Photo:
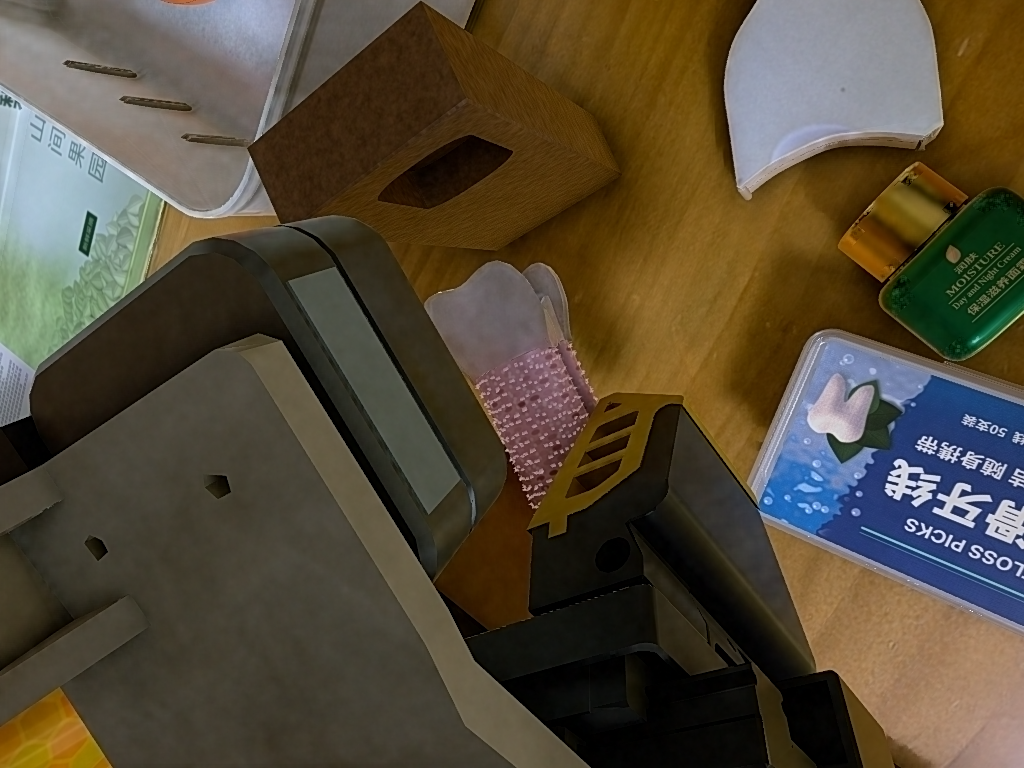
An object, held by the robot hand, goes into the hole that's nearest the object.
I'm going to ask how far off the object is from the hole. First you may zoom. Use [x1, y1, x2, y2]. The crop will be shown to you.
[230, 60, 780, 610]
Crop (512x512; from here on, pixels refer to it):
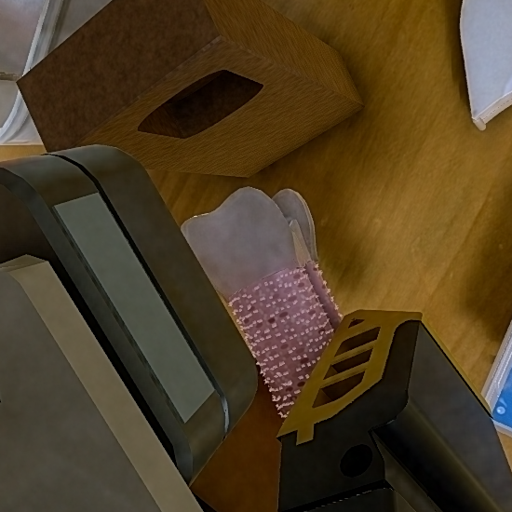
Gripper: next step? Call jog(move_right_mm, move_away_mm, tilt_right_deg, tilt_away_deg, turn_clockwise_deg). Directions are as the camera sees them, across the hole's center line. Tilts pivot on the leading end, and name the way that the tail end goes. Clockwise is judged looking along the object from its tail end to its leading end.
jog(2.4, -2.0, 0, 0, -1)
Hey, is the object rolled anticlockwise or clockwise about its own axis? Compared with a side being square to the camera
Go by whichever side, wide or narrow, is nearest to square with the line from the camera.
anticlockwise
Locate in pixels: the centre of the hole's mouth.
(202, 107)
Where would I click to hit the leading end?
(236, 204)
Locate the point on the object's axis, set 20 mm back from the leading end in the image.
(268, 270)
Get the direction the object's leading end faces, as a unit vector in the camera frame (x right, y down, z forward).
[-0.42, -0.91, 0.05]
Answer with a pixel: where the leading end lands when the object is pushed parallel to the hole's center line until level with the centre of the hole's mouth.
(195, 113)
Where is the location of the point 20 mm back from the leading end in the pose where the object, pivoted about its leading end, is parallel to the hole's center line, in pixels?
(267, 270)
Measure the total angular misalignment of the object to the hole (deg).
1
